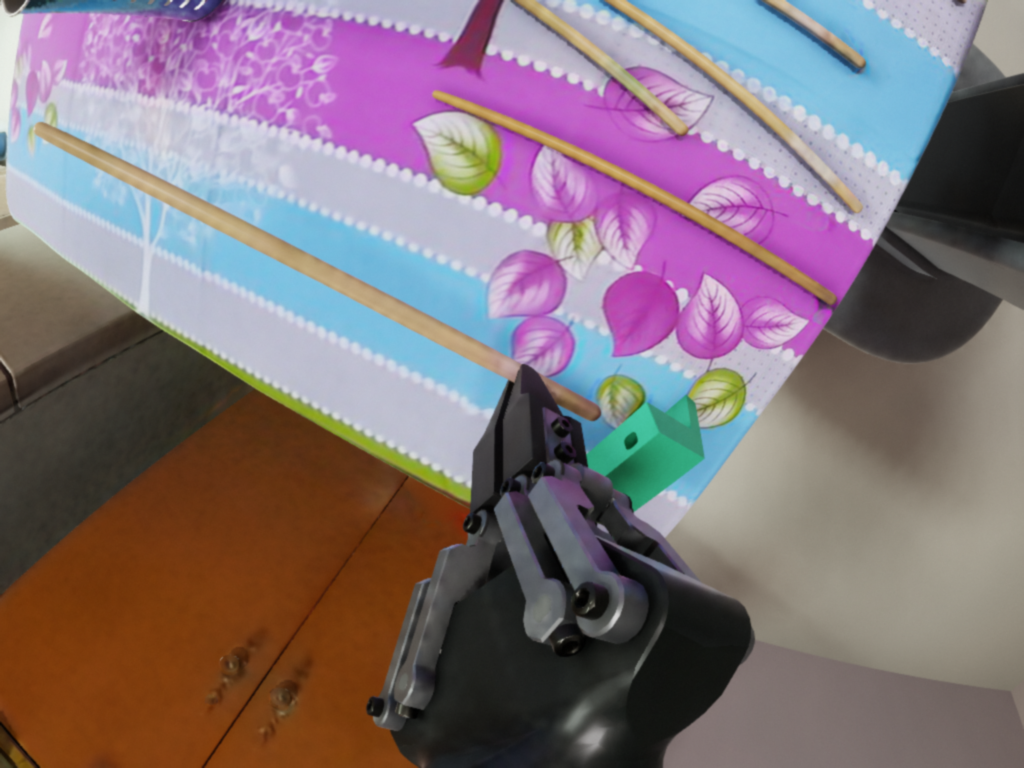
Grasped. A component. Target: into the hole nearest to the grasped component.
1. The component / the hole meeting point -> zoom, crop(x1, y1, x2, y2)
crop(530, 350, 720, 540)
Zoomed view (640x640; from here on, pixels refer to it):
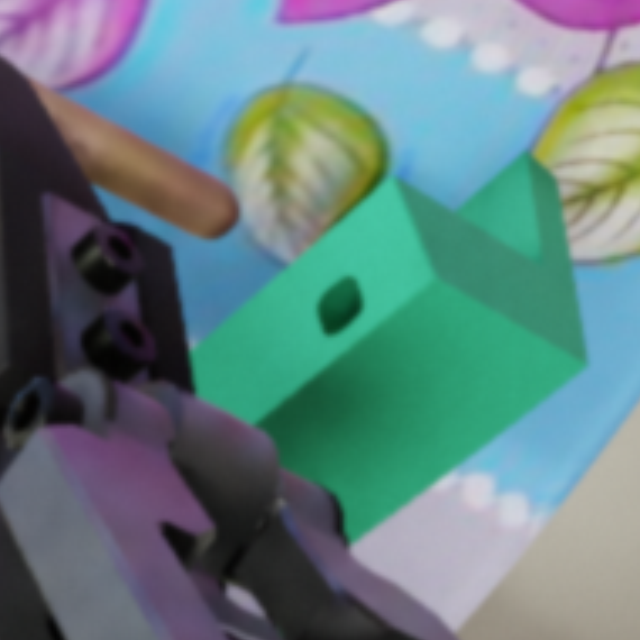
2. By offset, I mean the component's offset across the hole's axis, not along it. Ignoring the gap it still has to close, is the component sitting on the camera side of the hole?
Yes
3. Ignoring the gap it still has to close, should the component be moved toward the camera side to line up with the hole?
No
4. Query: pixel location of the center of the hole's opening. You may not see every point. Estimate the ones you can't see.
(339, 305)
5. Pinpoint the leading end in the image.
(229, 219)
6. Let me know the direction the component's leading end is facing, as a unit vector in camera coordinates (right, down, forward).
[0.80, 0.41, 0.44]
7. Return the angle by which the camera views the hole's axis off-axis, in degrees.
48°
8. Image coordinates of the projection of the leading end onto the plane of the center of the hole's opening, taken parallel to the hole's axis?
(394, 309)
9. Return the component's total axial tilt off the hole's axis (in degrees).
1°
